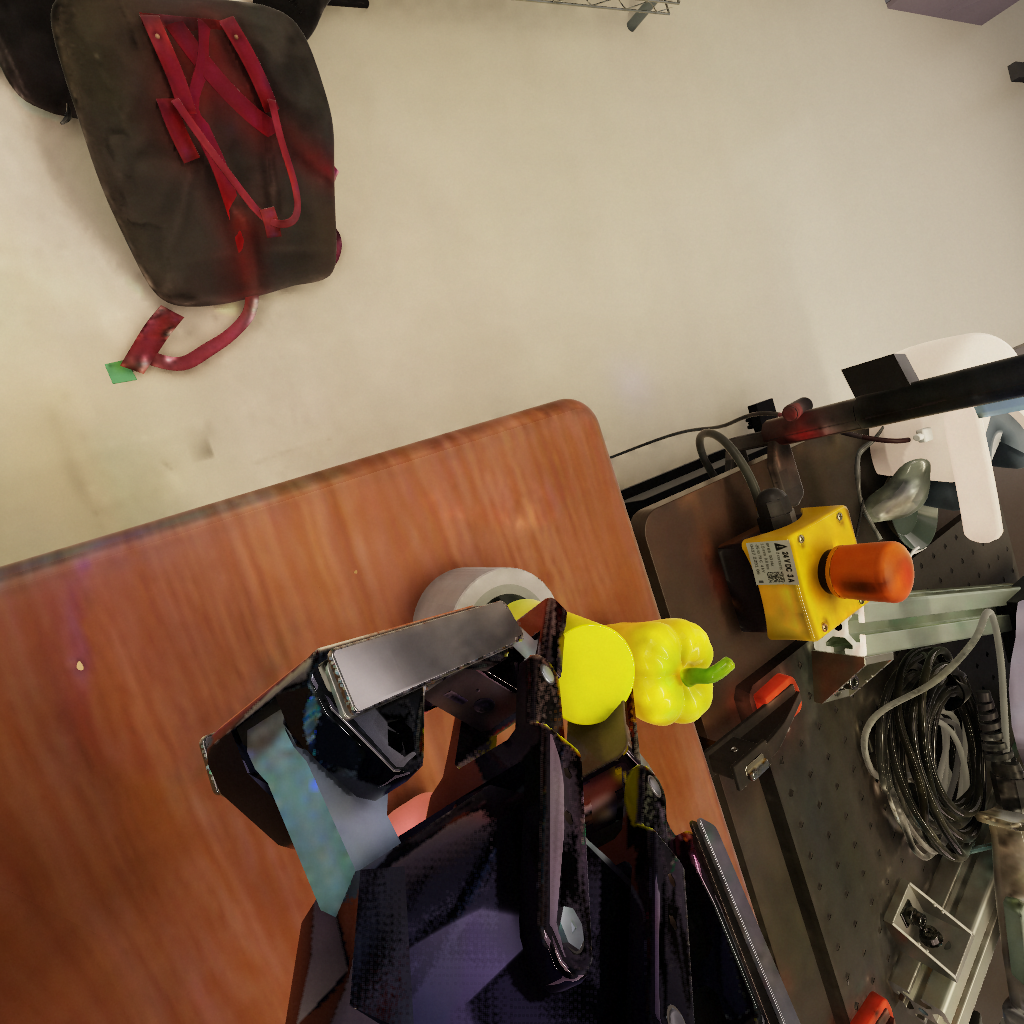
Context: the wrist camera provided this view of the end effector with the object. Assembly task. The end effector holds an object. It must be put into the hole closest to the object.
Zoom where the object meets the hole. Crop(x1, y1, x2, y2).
crop(380, 520, 710, 850)
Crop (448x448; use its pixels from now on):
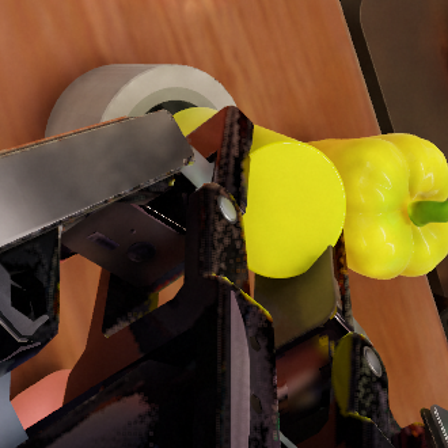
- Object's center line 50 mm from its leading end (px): (270, 199)
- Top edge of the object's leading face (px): (209, 107)
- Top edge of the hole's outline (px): (185, 100)
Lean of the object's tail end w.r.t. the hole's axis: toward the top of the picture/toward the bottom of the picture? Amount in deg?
Down, 6.4°
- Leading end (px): (197, 158)
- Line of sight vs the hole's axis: 30.4°
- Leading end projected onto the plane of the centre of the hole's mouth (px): (184, 155)
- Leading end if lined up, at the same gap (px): (188, 155)
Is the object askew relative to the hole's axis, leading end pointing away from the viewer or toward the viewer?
Away
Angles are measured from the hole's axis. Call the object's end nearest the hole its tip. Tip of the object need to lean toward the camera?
Yes
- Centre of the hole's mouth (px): (175, 152)
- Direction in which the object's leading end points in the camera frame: [-0.30, 0.02, 0.95]
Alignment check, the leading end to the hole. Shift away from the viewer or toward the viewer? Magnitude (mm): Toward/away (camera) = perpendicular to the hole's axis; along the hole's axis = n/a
Toward, 3 mm
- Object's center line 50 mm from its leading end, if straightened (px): (311, 181)
